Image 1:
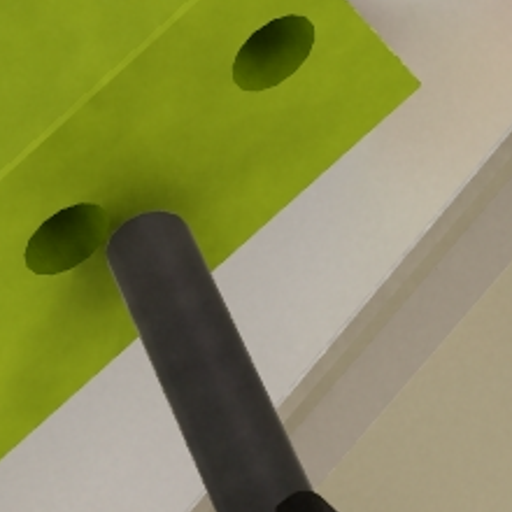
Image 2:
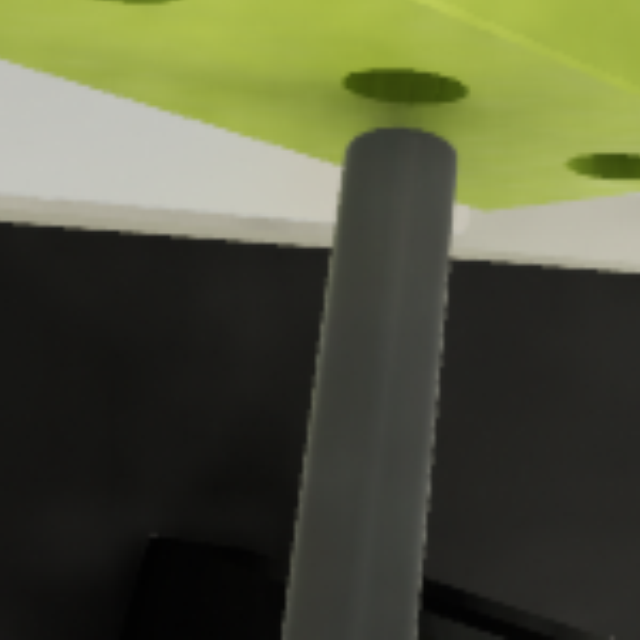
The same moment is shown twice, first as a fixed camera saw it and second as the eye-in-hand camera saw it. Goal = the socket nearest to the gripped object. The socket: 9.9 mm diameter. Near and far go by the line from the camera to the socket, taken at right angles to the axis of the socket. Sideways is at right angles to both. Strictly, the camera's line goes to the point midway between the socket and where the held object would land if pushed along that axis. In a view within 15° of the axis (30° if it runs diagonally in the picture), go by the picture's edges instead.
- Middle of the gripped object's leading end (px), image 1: [145, 238]
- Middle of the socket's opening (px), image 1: [67, 239]
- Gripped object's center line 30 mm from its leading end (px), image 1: [246, 461]
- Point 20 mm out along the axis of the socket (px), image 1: [165, 376]
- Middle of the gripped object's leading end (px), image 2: [402, 147]
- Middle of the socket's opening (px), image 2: [405, 87]
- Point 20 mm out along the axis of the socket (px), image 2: [378, 352]
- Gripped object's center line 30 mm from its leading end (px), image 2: [360, 534]
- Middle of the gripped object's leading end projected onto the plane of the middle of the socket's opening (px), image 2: [406, 113]
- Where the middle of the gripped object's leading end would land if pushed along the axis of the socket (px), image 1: [131, 220]
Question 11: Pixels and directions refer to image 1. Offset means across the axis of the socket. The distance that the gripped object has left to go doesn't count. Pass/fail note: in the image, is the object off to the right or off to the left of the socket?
Off to the right
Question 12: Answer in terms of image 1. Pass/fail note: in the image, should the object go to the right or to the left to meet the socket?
To the left
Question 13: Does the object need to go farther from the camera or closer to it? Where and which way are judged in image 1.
Closer to the camera, by 4 mm.
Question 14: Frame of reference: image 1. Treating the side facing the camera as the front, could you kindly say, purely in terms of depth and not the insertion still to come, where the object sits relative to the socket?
Behind it
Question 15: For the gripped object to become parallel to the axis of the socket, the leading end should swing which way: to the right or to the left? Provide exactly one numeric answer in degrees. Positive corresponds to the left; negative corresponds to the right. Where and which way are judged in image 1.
10
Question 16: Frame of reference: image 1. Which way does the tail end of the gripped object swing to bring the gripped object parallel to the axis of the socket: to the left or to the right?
Right
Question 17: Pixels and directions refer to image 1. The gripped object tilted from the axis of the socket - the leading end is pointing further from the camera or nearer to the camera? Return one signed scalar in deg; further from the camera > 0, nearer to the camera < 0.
6
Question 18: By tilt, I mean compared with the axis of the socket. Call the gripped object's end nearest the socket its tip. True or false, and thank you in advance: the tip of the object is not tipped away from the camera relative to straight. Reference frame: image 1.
False
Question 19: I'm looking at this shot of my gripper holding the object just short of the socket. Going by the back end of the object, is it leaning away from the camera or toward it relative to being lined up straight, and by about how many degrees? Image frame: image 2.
Toward the camera, 12°
